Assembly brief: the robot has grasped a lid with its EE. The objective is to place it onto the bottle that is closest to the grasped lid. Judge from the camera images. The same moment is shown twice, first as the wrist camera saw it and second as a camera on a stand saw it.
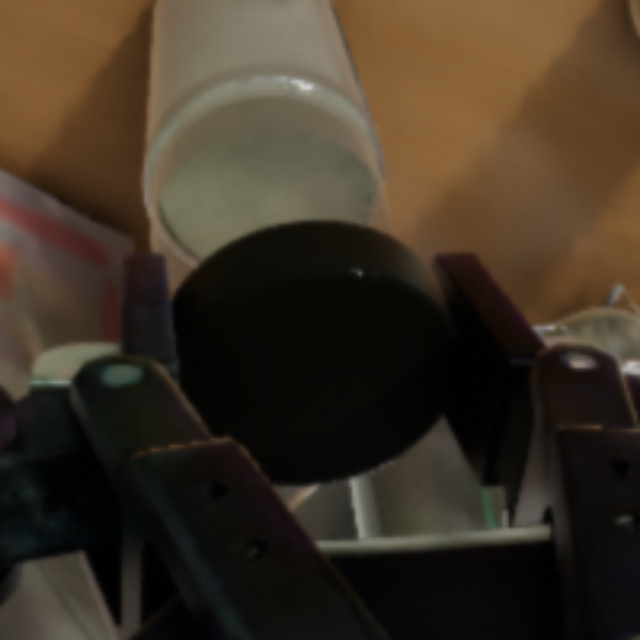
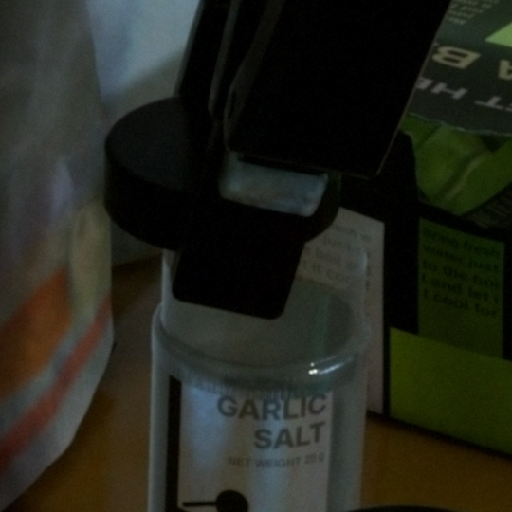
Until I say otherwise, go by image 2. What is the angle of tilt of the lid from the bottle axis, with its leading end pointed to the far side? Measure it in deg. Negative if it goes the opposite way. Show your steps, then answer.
If it were straight, the lid would be seen about 63° from end-on
It's seen about 62° from end-on
Its rear end leans 63 - 62 = 1° to the near side, so its leading end points to the far side
Final answer: +1
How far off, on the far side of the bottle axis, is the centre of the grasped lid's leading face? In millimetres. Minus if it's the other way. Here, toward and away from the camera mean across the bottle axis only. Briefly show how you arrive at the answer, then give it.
Image 2: leading end at [220, 201], bottle at [262, 318]
Image 1: leading end at [304, 337], bottle at [266, 190]
Let g be the gap along the axis, d the offset away from image 2's camera, and s the offset to the right in image 2
s ≈ -8.9 mm
In image 2 it looks 22.0 mm out along the axis: 0.88 g + 0.48 d = 22.0
In image 1 it looks 3.3 mm across the axis (right is positive): -0.96 d + 0.27 s = 3.3
Solving: g = 28.2 mm, d = -5.9 mm
Final answer: -5.9
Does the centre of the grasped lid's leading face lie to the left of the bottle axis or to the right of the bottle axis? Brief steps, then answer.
Leading end at [220, 201], bottle at [262, 318]
Gap along the axis ≈ 28.3 mm
Pushed straight on, it lands at [215, 331]
Its miss has a component of 45.8 px left
Scale that way ≈ 5.13 px/mm
Offset = 45.8 / 5.13 = 8.9 mm
Final answer: Left
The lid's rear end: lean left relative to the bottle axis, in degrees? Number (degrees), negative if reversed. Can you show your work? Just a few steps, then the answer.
Leading end at [220, 201]
10 mm back along its center line: [222, 154]
If it were straight, that would be at [222, 153]
The difference has a component of 0.0 px left
At about 5.29 px/mm, that's 0.0 / 5.29 = 0.0 mm
Its rear end leans asin(0.0 / 10) = 0° that way
Final answer: 0
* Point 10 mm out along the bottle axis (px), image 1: [270, 222]
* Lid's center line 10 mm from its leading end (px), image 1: [312, 379]
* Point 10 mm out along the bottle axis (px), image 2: [264, 273]
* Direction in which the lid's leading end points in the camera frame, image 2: [-0.03, 0.85, 0.52]
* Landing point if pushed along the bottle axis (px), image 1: [289, 235]
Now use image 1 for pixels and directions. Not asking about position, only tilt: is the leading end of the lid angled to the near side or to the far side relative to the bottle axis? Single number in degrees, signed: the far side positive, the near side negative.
0
